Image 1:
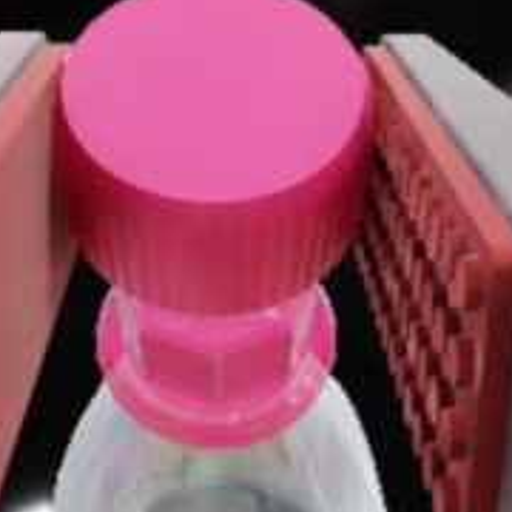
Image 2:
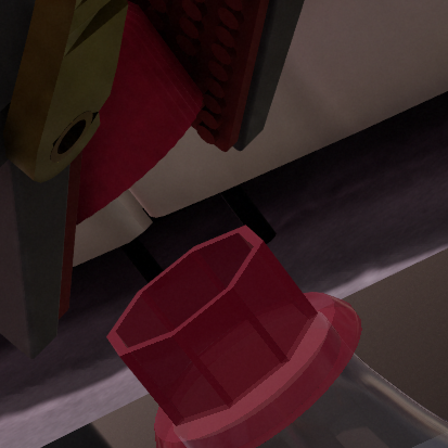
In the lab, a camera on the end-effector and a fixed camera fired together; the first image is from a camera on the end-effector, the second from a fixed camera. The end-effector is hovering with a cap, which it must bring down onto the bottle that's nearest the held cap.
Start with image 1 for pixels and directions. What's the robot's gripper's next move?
Move the cap 3.6 mm farther from the camera. Then guide it straight on.
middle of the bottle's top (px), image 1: (215, 266)
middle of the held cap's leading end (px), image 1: (214, 189)
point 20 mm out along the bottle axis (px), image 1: (213, 160)
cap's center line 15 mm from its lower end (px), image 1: (213, 88)
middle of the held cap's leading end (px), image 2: (102, 167)
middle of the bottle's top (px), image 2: (183, 289)
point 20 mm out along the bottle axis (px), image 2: (89, 169)
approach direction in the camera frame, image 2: [0.59, 0.70, 0.39]
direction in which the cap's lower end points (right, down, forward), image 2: [0.59, 0.71, 0.39]
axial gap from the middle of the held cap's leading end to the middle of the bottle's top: 19.9 mm
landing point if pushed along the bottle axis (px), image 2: (197, 289)
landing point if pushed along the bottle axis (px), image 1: (215, 291)

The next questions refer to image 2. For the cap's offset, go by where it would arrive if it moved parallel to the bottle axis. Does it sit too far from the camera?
No.

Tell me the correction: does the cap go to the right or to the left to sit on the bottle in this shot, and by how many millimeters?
To the left, 1.5 millimeters

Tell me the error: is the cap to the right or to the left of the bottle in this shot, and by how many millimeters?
To the right, 1.5 millimeters
